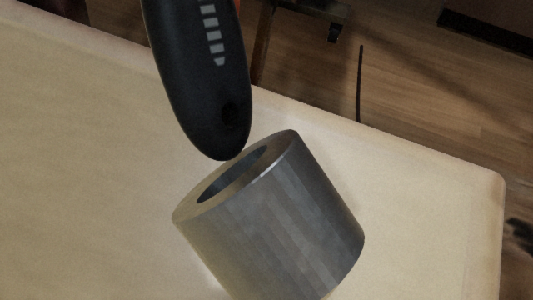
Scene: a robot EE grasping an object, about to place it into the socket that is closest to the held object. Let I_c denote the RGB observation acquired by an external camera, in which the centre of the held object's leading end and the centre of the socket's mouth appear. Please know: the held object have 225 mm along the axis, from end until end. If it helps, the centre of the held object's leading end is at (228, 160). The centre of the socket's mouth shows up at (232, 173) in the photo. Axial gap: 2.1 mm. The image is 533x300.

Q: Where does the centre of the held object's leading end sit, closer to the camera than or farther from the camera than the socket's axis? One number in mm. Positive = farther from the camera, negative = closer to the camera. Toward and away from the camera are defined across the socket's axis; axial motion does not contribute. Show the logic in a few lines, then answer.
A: Leading end at (228, 160), socket at (232, 173)
Gap along the axis ≈ 2.1 mm
Pushed straight in, it lands at (232, 165)
Its miss has a component of 6.1 px farther from the camera
Scale that way ≈ 0.65 px/mm
Offset = 6.1 / 0.65 = 9.4 mm
Answer: 9.4
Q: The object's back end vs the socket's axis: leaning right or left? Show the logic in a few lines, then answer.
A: Leading end at (228, 160)
30 mm back along its center line: (204, 66)
If it were straight, that would be at (171, 81)
The difference has a component of 35.2 px right
At about 3.29 px/mm, that's 35.2 / 3.29 = 10.7 mm
Its back end leans asin(10.7 / 30) = 21° that way, so its leading end points left
Answer: right
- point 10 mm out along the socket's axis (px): (213, 145)
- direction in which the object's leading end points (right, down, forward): [0.24, 0.96, 0.17]
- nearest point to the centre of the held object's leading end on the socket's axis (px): (228, 167)
